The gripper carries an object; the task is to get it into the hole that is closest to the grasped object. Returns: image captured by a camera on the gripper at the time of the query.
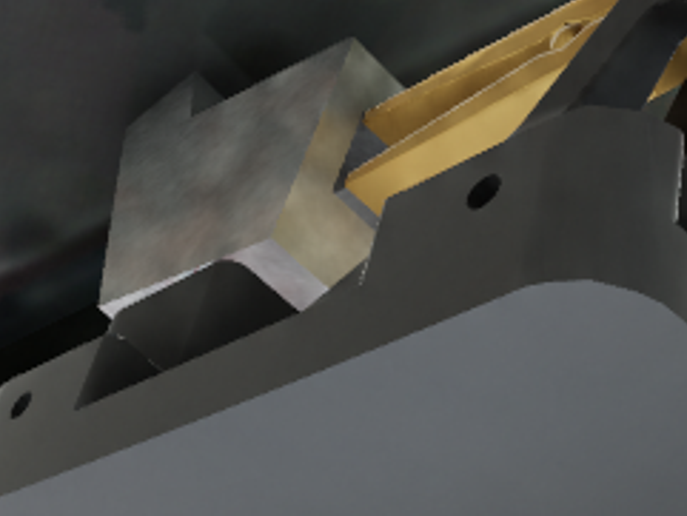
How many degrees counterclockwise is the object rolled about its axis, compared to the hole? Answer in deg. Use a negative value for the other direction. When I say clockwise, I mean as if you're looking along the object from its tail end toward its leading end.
1
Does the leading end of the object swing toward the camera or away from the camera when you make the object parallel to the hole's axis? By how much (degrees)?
Away, 4°
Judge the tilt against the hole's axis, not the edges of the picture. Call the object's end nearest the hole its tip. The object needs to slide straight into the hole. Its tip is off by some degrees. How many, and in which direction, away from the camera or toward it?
4 degrees, toward the camera.
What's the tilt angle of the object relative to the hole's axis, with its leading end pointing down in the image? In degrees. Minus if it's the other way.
4
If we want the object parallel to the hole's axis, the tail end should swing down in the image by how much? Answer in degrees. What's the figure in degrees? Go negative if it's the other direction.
4
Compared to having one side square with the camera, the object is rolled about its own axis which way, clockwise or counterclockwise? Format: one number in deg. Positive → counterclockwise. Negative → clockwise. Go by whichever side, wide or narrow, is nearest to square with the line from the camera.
33
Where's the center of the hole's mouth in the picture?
(374, 175)
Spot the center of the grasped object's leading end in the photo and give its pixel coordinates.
(380, 170)
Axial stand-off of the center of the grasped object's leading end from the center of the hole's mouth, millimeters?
1.8 mm
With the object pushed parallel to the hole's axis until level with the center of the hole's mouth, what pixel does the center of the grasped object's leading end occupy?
(370, 174)
